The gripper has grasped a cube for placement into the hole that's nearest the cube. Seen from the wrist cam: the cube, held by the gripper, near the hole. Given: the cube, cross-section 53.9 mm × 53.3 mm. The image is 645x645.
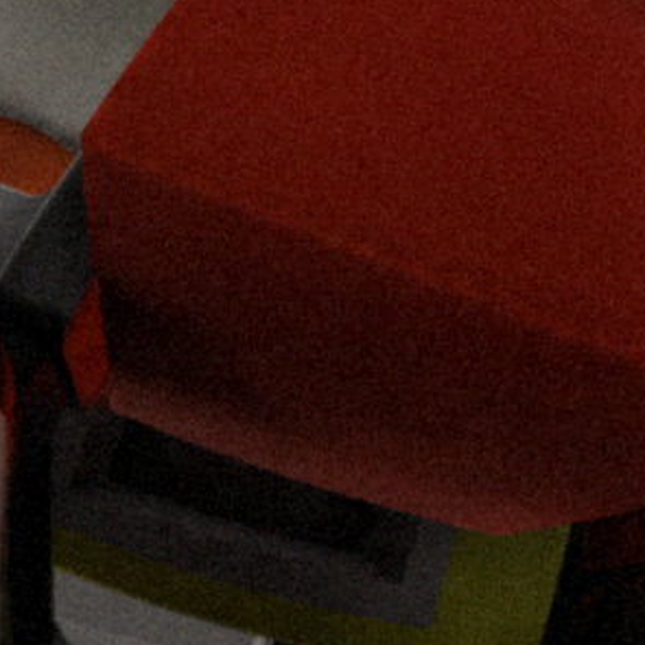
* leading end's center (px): (364, 306)
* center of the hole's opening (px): (285, 383)
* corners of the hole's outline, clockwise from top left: (181, 184), (476, 280), (402, 584), (70, 486)
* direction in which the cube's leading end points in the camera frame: [-0.28, 0.51, 0.81]
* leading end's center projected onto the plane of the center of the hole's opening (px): (344, 328)
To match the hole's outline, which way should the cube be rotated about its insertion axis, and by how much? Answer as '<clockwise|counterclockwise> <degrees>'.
counterclockwise 2.0
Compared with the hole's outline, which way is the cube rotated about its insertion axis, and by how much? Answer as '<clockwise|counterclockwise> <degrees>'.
clockwise 2.0
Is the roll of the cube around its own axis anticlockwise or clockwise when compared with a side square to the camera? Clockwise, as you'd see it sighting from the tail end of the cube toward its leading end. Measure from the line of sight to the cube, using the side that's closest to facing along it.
anticlockwise
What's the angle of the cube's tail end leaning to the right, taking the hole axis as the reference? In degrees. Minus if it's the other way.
7.2
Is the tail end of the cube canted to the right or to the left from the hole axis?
right
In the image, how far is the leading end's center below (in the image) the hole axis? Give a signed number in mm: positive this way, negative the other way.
-9
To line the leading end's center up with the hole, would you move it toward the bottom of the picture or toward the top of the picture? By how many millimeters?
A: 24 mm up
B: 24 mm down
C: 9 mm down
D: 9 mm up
C
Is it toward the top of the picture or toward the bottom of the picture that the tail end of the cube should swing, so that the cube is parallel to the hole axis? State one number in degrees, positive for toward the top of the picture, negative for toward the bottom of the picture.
-9.8
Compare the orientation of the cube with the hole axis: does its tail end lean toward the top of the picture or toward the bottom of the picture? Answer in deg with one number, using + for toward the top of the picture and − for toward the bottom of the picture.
9.8
